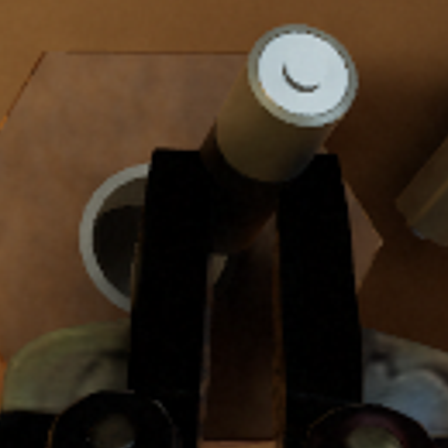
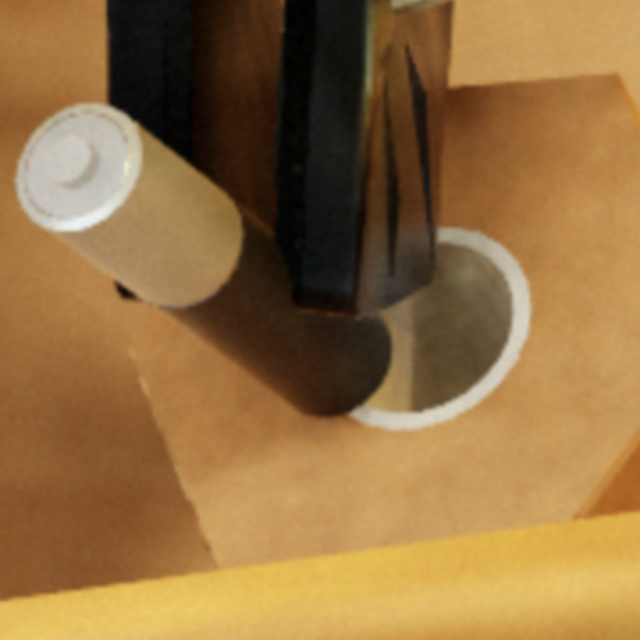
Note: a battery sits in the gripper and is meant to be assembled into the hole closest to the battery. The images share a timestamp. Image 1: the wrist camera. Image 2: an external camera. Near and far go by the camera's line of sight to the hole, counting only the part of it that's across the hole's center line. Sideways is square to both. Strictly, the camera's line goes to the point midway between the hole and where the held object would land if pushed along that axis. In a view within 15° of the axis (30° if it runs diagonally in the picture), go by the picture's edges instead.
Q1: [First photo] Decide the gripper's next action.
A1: Swing the battery's back end 9.0 degrees toward the bottom of the picture, pivoting on its leading end. Shift the battery 0.66 cm to the left and 0.31 cm toward the bottom of the picture. Then guide it straight in.

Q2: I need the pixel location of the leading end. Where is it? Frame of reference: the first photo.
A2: x=216, y=214

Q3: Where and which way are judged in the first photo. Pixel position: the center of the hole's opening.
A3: x=160, y=240

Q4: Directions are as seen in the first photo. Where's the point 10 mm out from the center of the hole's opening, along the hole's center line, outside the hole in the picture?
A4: x=172, y=227

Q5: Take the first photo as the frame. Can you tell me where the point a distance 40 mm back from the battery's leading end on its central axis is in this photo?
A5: x=297, y=85

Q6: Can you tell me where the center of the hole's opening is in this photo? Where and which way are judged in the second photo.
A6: x=421, y=327

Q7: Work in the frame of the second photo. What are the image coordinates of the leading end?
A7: x=336, y=361

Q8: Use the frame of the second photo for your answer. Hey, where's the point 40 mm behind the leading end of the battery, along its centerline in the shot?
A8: x=93, y=176

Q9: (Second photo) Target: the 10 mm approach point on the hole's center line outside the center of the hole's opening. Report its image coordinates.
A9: x=372, y=265

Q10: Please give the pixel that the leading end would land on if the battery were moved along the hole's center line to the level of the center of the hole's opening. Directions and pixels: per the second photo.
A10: x=339, y=365

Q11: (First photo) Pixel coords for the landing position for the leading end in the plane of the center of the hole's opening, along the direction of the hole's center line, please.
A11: x=215, y=215
